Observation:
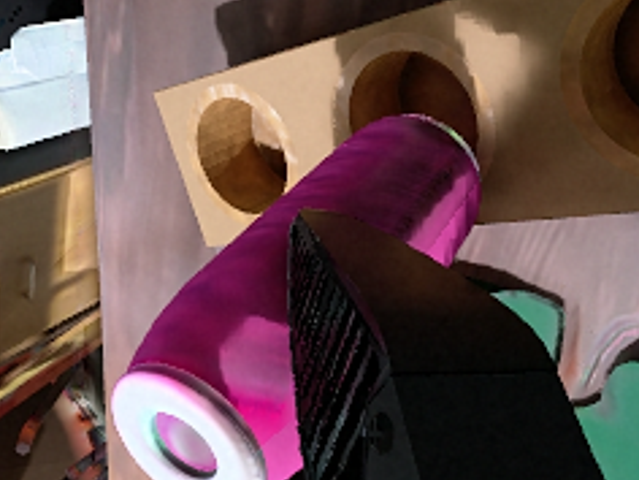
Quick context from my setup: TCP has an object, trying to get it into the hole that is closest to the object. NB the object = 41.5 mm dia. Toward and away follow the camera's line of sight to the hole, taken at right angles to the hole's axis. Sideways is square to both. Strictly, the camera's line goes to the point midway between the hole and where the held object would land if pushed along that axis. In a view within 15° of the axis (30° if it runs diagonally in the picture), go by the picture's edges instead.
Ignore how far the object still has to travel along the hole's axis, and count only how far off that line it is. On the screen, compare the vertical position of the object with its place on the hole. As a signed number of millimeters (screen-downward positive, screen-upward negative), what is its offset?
+14 mm

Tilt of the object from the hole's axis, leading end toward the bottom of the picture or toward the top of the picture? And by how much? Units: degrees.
9 degrees up

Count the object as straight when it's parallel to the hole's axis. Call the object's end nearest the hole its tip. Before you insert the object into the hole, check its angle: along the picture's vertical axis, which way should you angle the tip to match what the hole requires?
Down

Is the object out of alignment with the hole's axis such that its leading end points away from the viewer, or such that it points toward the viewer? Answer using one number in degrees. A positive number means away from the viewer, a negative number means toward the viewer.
3

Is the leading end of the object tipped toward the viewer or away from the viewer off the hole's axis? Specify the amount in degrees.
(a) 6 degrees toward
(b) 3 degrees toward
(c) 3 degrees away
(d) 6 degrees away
c
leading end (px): [419, 173]
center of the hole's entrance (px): [409, 124]
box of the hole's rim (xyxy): [348, 50, 478, 194]
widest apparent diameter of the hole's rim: 150 px
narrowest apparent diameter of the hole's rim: 123 px
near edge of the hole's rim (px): [466, 89]
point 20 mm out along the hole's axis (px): [372, 144]
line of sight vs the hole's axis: 35 degrees
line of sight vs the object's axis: 35 degrees
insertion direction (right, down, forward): [0.54, -0.30, 0.78]
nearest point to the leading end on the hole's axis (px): [394, 132]
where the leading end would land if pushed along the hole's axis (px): [434, 164]
